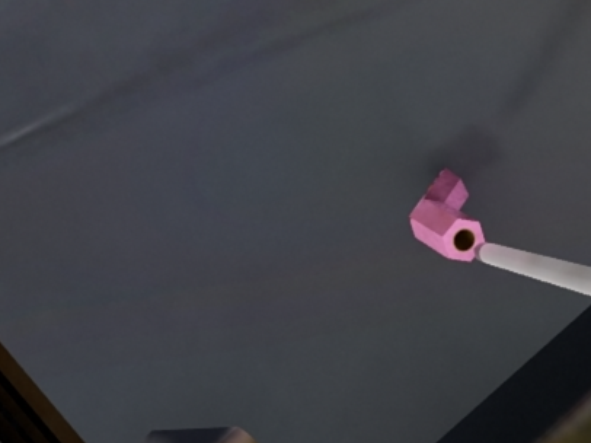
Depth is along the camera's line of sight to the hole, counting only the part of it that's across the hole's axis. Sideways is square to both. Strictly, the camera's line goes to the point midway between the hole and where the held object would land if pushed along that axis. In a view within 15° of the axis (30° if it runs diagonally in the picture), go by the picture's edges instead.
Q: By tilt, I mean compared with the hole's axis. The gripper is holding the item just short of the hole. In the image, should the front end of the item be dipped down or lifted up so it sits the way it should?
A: up
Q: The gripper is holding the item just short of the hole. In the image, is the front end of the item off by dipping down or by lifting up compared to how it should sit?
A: down
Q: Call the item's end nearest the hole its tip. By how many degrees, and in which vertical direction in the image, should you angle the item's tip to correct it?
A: 3° up
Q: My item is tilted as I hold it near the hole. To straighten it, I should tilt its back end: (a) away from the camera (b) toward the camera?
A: a
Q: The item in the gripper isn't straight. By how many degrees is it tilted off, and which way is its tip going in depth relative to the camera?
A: 14°, tip away from the camera
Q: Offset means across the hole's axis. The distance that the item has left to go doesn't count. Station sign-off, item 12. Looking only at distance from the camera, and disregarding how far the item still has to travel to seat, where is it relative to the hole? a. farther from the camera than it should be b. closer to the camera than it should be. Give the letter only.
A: b
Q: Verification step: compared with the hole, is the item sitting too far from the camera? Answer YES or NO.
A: NO
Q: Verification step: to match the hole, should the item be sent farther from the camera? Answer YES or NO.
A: YES
